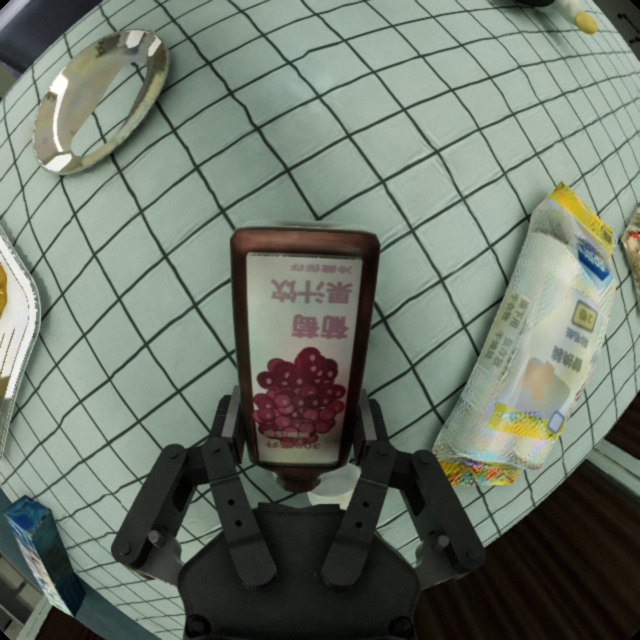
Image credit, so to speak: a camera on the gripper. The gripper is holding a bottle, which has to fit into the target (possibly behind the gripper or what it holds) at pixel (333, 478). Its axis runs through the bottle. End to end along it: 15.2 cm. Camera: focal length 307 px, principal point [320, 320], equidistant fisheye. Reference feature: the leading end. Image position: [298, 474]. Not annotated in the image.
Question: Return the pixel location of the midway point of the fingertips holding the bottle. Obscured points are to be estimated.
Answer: [299, 402]
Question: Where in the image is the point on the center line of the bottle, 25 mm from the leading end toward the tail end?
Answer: [298, 449]
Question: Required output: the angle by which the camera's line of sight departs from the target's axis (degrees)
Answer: 52
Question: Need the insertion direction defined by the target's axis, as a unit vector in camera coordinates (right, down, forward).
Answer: [0.18, 0.97, 0.15]
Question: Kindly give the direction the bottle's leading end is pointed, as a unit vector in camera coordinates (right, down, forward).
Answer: [-0.05, 0.91, 0.41]
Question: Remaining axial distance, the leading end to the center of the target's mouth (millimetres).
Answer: 6.3 mm
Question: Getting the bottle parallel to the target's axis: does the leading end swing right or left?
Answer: Right
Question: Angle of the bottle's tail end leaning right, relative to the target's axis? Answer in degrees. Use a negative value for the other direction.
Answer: +11
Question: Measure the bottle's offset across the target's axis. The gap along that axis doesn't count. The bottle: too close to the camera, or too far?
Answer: Too far
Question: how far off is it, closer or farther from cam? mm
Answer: farther, 4.7 mm
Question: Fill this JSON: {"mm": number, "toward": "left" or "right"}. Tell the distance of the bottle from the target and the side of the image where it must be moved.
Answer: {"mm": 21.2, "toward": "right"}
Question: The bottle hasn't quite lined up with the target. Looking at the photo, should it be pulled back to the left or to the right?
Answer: It should be pulled back to the right.
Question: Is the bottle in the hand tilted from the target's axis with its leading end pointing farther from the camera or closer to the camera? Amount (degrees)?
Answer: 18 degrees farther
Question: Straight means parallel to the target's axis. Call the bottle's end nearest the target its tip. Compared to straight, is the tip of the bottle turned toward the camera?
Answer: No
